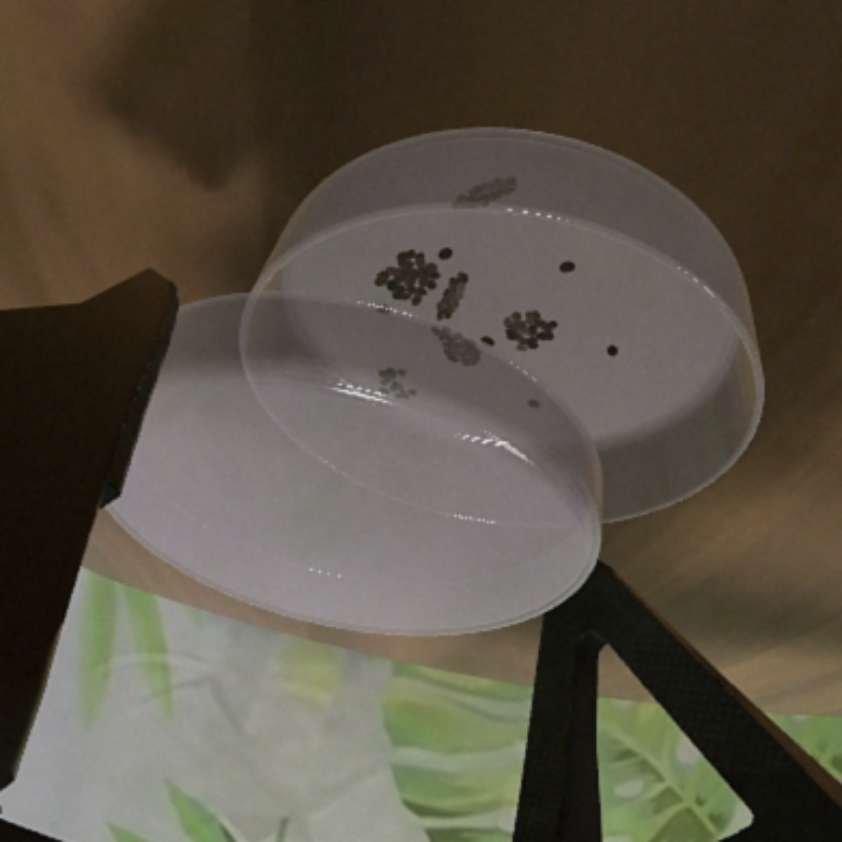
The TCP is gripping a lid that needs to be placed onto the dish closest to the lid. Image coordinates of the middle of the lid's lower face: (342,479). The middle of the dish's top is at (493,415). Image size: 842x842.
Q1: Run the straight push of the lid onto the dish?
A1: No. Tilt the lid's back end 2.6 degrees left and 4.9 degrees away from the camera, pivoting on its leading end. Shift the lid 22.9 mm right and 17.3 mm towards the camera. Then push it straight on.
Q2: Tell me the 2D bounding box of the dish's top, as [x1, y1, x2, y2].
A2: [243, 206, 762, 528]
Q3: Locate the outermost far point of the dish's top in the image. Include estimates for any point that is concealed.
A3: (451,517)
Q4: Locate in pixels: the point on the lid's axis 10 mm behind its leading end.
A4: (331,527)
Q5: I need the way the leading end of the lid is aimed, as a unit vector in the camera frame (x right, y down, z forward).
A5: [0.14, -0.75, 0.65]
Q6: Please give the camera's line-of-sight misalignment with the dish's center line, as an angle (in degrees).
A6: 56.9
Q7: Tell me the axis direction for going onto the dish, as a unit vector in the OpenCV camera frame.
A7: [0.20, -0.79, 0.58]
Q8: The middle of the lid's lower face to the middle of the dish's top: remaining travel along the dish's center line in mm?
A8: 9.7 mm
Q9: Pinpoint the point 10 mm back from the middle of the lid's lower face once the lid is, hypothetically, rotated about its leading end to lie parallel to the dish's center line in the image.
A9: (328,529)
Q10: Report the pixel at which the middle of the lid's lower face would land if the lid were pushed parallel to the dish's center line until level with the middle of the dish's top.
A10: (355,434)
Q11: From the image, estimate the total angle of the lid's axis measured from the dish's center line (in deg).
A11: 5.5
